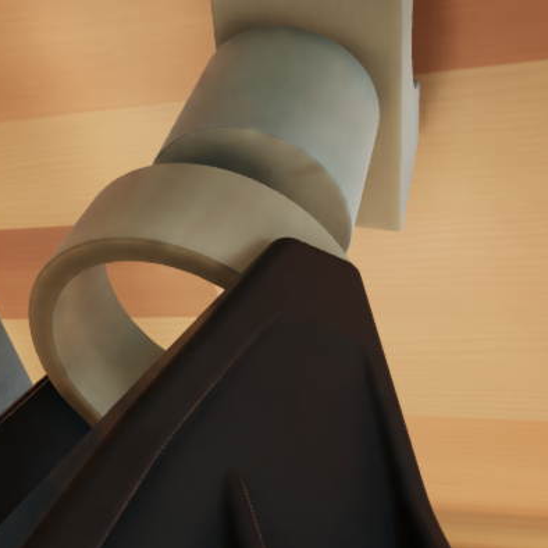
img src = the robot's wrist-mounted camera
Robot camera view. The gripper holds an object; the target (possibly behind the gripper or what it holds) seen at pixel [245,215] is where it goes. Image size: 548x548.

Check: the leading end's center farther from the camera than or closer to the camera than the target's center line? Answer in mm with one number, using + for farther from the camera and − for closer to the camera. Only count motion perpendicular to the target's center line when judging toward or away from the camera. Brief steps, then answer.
Leading end at x=217, y=288, target at x=245, y=215
Gap along the axis ≈ 8.9 mm
Pushed straight on, it lands at x=234, y=243
Its miss has a component of 30.6 px farther from the camera
Scale that way ≈ 5.36 px/mm
Offset = 30.6 / 5.36 = 5.7 mm
Answer: +5.7
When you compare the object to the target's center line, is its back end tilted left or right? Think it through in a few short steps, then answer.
Leading end at x=217, y=288
10 mm back along its center line: x=189, y=342
If it were straight, that would be at x=196, y=344
The difference has a component of 6.5 px left
At about 8.17 px/mm, that's 6.5 / 8.17 = 0.8 mm
Its back end leans asin(0.8 / 10) = 5° that way, so its leading end points right
Answer: left
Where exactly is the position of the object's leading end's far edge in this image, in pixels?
x=182, y=378
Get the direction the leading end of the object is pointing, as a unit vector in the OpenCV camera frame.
[0.39, -0.48, 0.79]
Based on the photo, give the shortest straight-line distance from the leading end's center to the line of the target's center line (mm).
5.7
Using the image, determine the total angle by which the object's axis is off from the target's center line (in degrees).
5
